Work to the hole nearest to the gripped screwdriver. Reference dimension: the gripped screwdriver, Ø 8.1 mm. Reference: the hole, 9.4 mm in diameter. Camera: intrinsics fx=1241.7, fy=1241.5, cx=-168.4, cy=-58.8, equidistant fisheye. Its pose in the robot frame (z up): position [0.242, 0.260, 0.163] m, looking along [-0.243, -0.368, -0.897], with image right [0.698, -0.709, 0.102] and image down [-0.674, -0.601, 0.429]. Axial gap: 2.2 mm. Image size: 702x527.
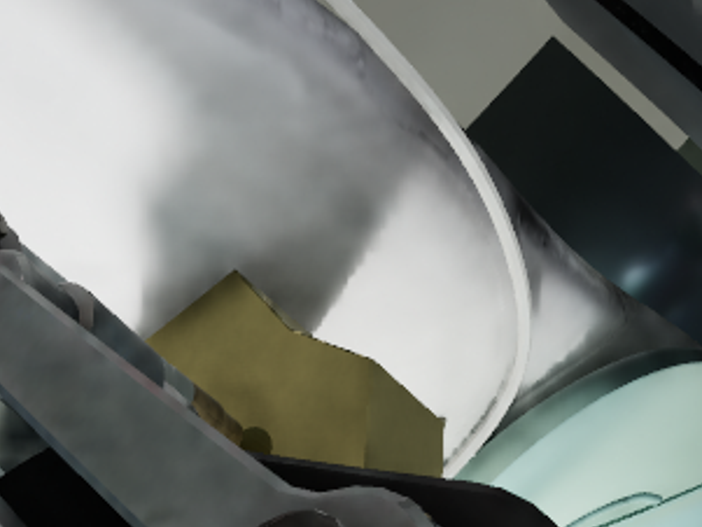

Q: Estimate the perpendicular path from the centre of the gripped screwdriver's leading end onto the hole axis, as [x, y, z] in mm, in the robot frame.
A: [1.6, 0.0, 2.9]

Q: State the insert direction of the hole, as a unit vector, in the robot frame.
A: [0.00, -1.00, 0.00]

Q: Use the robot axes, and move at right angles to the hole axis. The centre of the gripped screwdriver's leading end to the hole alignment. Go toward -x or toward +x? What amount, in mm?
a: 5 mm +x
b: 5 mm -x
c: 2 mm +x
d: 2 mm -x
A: c

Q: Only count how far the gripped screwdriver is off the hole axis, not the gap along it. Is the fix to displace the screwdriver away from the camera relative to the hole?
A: No

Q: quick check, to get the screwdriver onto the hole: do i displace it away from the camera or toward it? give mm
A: toward the camera, 3 mm

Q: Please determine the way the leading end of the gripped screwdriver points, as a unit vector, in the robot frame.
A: [-0.03, -1.00, 0.01]
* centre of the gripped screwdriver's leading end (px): [228, 441]
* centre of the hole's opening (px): [247, 452]
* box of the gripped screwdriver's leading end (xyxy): [210, 422, 246, 460]
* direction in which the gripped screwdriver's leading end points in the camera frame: [0.69, 0.63, 0.36]
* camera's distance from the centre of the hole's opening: 21.8 cm
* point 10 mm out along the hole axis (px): [217, 431]
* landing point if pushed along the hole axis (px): [234, 445]
